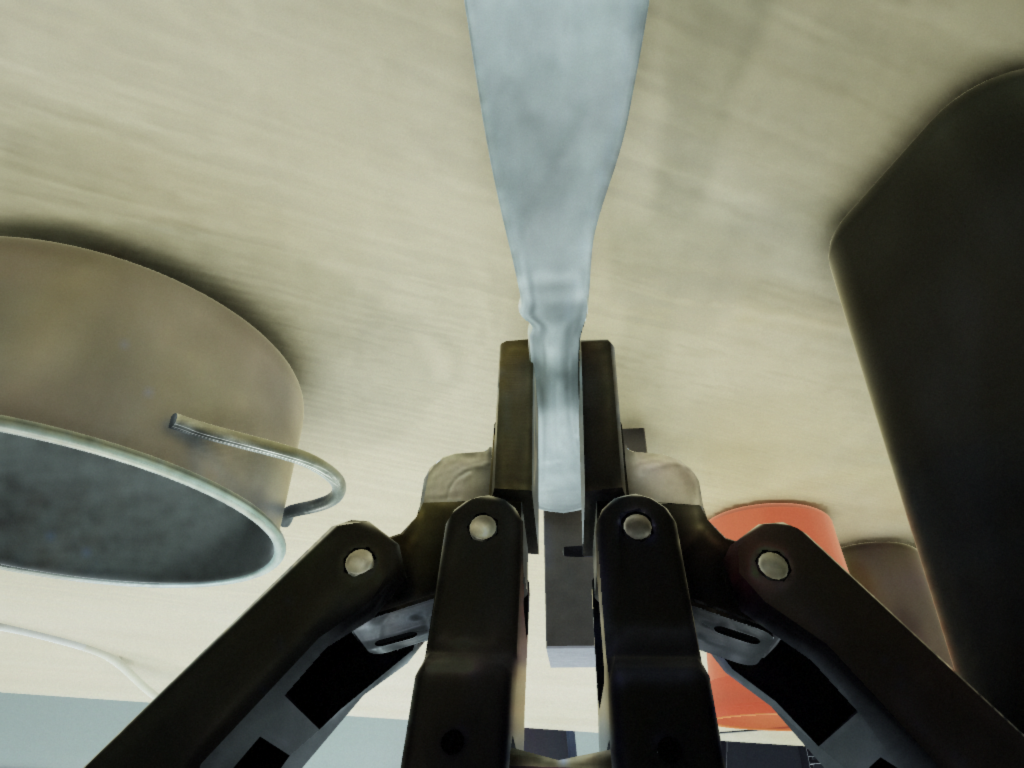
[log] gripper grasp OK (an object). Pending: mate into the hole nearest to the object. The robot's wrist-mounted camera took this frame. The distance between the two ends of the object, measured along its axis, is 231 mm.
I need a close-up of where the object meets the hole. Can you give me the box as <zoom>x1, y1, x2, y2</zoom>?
<zoom>470, 350, 710, 590</zoom>
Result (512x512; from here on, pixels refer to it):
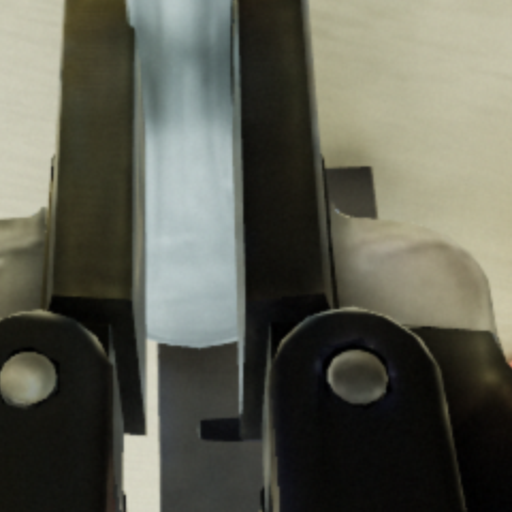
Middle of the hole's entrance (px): (267, 429)
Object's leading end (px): (198, 339)
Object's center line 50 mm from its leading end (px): (193, 201)
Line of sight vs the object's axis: 19°
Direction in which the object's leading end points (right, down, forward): [0.08, 0.50, 0.86]
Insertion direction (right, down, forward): [0.09, 0.54, 0.83]
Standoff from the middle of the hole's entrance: 11 mm
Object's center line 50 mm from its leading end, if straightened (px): (188, 180)
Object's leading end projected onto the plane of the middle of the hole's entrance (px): (199, 365)
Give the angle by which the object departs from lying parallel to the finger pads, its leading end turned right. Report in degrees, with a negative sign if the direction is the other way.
1
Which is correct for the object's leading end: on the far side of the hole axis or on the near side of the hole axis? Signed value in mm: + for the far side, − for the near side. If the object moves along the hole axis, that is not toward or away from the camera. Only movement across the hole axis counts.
10
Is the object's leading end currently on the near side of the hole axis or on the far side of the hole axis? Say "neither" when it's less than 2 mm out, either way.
Far side
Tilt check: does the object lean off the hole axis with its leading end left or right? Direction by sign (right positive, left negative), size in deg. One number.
-1
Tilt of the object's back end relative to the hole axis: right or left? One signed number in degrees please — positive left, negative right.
-1
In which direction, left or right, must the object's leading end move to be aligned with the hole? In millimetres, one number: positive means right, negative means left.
10
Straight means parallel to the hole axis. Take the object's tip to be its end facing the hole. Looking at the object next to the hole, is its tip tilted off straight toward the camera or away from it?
Its tip is tilted off away from the camera.
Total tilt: 3°
